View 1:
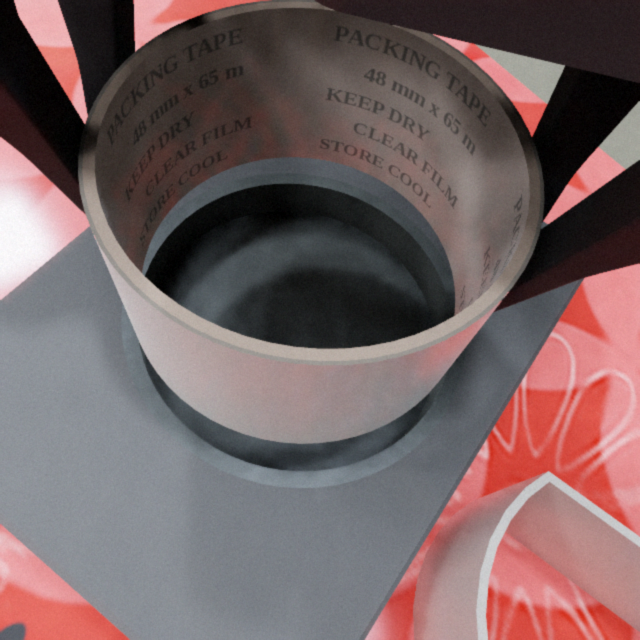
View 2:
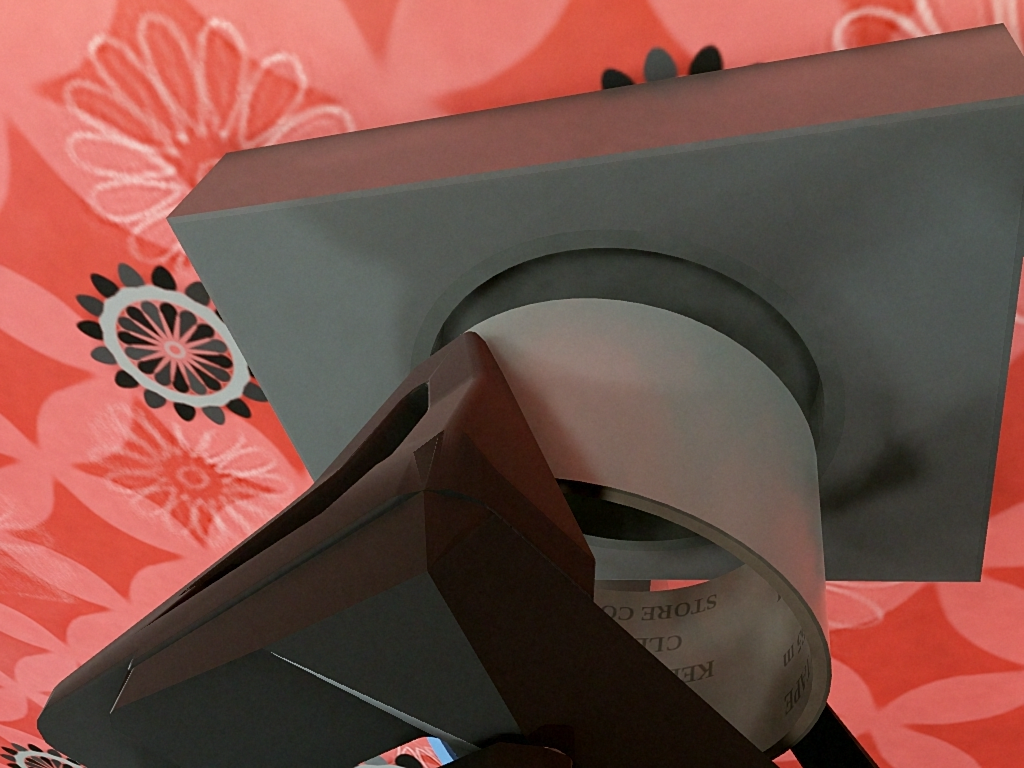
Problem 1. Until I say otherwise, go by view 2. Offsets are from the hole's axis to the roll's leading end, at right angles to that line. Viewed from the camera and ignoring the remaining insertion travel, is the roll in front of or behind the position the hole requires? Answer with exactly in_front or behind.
in_front
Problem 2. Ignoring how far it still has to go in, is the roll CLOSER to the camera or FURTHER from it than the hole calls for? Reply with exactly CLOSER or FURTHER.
CLOSER
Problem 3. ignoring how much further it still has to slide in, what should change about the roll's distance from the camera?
make it farther
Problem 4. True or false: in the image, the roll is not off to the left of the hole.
False
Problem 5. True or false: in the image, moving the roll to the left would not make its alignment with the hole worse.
False
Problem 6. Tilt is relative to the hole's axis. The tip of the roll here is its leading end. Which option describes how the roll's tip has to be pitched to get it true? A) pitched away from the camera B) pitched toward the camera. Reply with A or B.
B
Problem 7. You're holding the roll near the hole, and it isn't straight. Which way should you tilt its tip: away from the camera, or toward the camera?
toward
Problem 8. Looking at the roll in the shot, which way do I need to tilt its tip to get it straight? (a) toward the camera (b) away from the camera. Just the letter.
a
